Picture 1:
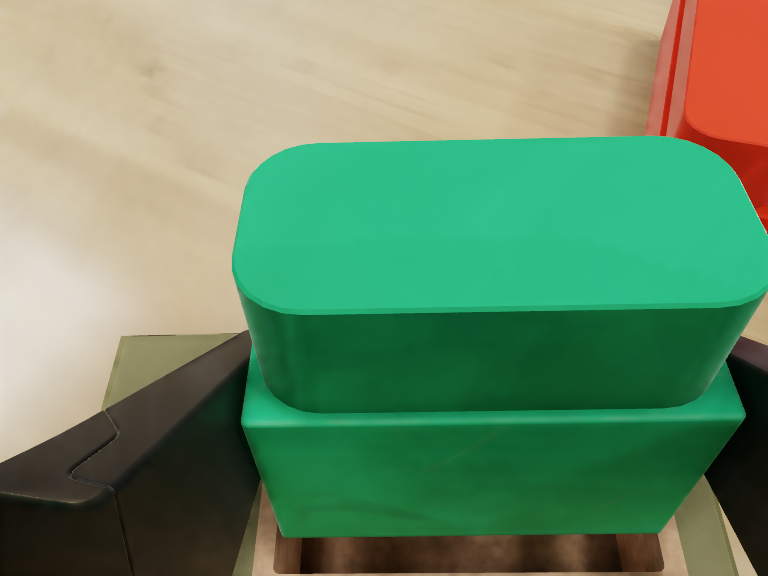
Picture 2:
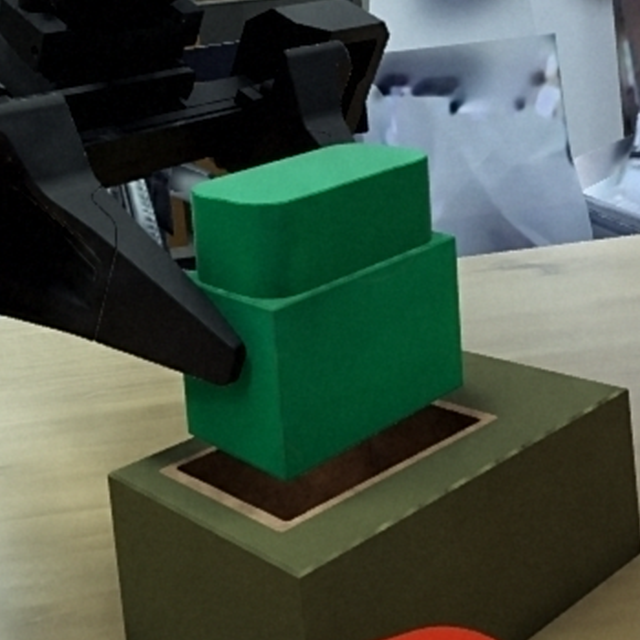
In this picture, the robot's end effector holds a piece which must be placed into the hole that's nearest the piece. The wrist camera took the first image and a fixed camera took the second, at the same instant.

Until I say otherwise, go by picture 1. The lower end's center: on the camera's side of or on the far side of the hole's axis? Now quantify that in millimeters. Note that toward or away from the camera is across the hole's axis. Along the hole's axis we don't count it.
far side, 1 mm
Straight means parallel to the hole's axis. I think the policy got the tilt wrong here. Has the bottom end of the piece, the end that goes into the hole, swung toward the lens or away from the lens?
toward
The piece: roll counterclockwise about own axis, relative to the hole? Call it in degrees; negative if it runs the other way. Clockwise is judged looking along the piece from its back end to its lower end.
0.8
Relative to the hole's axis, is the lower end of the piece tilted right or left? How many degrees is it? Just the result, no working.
left, 1.2°
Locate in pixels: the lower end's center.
(463, 449)
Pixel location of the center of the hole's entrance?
(460, 472)
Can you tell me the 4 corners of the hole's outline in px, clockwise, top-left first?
(290, 390), (624, 383), (666, 571), (272, 574)
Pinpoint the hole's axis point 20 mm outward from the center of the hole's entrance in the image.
(464, 426)
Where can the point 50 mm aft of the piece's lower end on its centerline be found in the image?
(489, 261)
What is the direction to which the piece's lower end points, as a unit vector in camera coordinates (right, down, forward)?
[0.02, 0.65, 0.76]
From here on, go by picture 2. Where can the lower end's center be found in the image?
(328, 408)
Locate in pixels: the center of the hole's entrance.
(331, 443)
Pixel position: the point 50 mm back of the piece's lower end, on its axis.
(314, 204)
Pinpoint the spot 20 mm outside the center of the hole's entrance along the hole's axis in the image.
(323, 362)
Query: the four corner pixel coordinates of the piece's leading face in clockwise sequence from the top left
(186, 432), (361, 350), (465, 384), (286, 483)
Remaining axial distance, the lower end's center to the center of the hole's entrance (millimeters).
9 mm
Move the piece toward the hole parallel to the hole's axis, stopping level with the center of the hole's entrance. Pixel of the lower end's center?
(332, 444)
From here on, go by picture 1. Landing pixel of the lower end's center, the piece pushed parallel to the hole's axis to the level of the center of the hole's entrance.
(462, 468)
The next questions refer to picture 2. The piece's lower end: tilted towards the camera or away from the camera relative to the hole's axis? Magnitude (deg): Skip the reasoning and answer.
away, 3.9°
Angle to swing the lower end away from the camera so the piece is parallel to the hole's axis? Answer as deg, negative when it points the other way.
-3.9
